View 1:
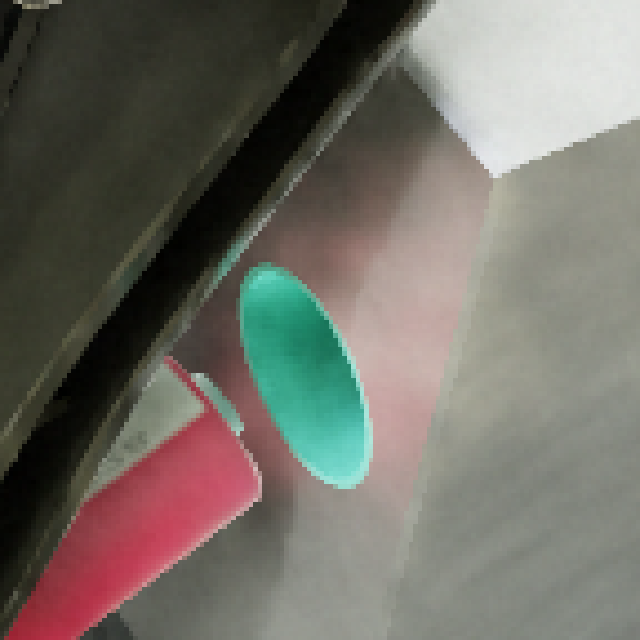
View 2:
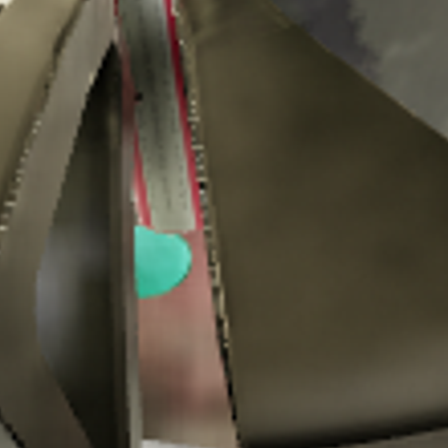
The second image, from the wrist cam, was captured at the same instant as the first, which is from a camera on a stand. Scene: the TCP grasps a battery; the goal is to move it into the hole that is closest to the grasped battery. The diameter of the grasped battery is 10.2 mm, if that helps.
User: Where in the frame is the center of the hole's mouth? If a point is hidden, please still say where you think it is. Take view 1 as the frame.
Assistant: (303, 376)

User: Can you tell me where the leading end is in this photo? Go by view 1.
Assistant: (220, 401)

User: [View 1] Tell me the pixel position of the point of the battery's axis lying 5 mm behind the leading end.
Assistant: (142, 460)

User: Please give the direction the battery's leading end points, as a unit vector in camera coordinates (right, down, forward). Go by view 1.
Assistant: [0.80, -0.61, -0.01]

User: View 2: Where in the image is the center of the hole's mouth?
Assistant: (144, 260)

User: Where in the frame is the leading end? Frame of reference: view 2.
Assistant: (180, 223)

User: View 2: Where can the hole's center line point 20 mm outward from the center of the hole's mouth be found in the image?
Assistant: (124, 154)

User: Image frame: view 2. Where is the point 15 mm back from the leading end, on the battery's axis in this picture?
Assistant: (165, 119)

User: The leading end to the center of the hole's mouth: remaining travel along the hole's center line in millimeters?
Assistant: 1.8 mm

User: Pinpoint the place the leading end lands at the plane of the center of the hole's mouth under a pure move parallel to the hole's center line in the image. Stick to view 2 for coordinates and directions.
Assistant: (182, 232)

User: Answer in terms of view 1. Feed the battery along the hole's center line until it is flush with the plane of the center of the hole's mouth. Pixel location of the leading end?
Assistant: (252, 388)

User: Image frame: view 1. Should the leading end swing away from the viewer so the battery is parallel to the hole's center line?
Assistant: yes

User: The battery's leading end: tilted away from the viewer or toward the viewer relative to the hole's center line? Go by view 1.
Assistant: toward

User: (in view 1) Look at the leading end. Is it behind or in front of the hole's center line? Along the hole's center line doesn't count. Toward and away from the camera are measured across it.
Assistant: behind

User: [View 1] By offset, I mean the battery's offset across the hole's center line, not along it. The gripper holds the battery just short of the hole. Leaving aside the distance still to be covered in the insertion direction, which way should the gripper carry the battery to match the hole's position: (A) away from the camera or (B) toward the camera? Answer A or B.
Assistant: B

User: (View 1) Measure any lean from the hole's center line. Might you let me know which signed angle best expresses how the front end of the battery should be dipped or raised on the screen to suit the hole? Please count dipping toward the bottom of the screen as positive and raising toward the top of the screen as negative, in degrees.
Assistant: +15°

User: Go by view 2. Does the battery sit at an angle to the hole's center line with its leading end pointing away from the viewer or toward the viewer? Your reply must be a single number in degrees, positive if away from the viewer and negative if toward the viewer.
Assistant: -20

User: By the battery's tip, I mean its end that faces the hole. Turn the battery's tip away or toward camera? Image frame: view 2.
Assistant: away
